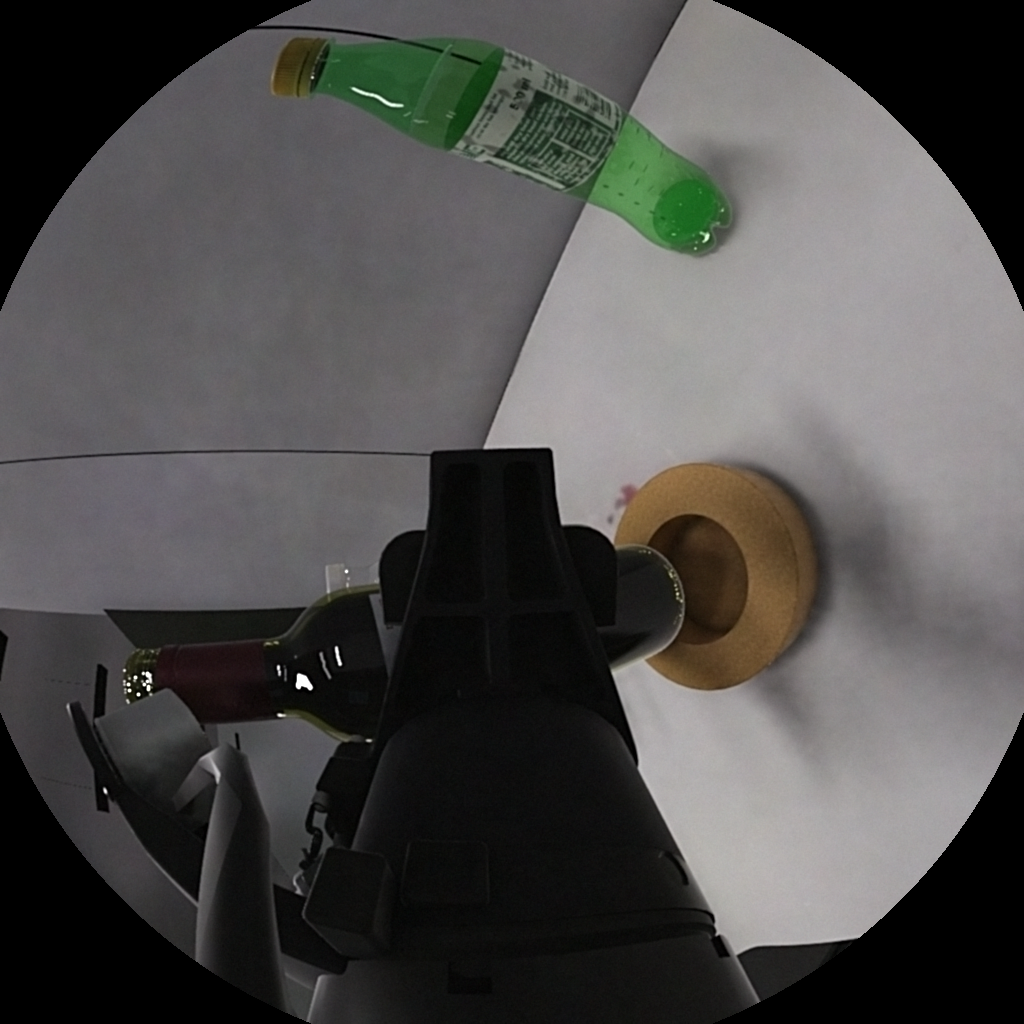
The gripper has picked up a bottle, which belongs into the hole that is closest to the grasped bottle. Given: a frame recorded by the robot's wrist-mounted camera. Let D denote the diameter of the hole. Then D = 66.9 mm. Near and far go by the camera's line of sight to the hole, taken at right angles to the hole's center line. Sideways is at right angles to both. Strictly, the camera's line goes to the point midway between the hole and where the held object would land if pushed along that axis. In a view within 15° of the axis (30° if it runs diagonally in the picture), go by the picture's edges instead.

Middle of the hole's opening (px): [689, 580]
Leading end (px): [644, 597]
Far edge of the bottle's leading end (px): [612, 605]
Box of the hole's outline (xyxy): [641, 514, 748, 645]
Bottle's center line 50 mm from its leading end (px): [572, 619]
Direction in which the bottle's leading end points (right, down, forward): [0.88, -0.07, 0.47]
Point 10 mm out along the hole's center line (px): [678, 583]
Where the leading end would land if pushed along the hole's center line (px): [650, 595]

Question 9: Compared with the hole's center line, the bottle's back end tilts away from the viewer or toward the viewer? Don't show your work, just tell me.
Away

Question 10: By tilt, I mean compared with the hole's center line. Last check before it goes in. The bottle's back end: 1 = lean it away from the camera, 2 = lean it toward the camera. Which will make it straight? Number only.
2

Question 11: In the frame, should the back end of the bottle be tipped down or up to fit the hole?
up

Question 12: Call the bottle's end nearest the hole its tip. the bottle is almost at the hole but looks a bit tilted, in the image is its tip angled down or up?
its tip is angled up.

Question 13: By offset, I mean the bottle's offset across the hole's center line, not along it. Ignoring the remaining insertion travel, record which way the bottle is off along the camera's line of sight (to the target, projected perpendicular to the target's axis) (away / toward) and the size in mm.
Away, 28.1 mm
